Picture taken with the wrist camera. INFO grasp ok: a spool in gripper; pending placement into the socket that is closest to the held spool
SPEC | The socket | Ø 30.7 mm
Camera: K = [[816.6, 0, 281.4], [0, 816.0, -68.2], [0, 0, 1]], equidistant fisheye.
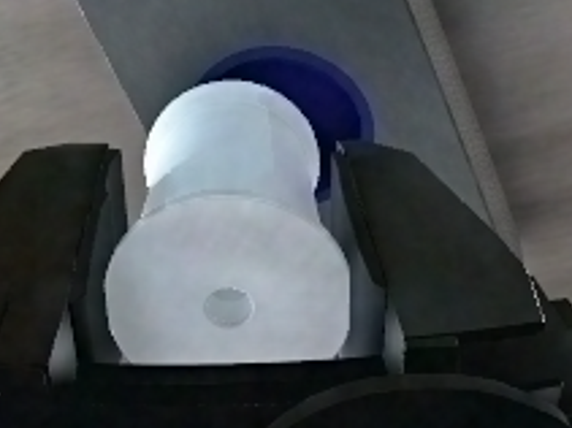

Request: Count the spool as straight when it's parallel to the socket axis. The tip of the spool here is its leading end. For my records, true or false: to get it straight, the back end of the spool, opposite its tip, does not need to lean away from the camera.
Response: False

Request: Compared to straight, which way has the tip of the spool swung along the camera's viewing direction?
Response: Away from the camera

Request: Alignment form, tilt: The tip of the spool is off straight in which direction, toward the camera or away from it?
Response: The tip is off straight by 14° away from the camera.

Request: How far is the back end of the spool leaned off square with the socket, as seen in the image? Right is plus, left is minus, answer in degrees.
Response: 7°

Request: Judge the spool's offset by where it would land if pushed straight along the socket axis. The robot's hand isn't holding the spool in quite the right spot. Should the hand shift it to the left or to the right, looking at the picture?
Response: It should shift it to the right.

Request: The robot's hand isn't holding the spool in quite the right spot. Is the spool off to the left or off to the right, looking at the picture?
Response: It's off to the left.
